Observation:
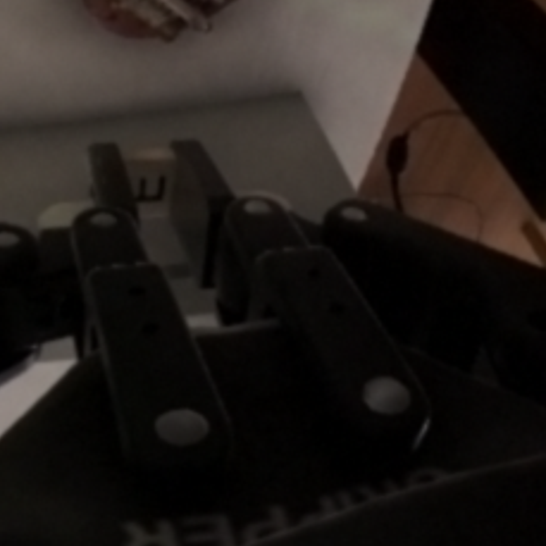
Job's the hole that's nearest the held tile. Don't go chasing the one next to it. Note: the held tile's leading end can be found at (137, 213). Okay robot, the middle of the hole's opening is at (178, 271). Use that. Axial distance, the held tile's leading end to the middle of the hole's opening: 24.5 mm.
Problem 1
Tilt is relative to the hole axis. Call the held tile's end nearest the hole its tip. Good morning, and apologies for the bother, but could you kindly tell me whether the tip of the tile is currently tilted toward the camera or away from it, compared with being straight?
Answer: Toward

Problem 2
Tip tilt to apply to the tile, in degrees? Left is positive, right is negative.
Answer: -5°

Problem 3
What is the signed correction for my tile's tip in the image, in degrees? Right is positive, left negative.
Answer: 5°

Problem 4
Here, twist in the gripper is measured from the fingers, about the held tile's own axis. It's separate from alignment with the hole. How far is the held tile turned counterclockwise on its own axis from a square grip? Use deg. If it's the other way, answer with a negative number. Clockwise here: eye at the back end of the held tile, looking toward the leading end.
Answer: 0

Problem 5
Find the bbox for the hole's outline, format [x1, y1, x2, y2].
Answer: [142, 259, 213, 283]

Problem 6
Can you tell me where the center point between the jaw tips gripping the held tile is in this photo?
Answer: (140, 178)

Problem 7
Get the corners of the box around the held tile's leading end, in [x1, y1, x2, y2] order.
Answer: [100, 205, 175, 221]

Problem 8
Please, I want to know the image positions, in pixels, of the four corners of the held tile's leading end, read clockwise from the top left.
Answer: (100, 209), (172, 205), (175, 217), (102, 221)

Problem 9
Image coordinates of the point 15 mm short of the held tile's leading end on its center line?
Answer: (142, 168)

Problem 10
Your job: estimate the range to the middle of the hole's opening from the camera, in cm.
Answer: 19.8 cm

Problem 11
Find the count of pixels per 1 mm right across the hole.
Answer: 3.5

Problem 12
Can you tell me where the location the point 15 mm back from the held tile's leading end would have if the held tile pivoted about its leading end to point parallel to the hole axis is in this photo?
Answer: (137, 172)

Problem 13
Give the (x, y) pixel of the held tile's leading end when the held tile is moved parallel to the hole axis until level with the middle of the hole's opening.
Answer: (138, 270)
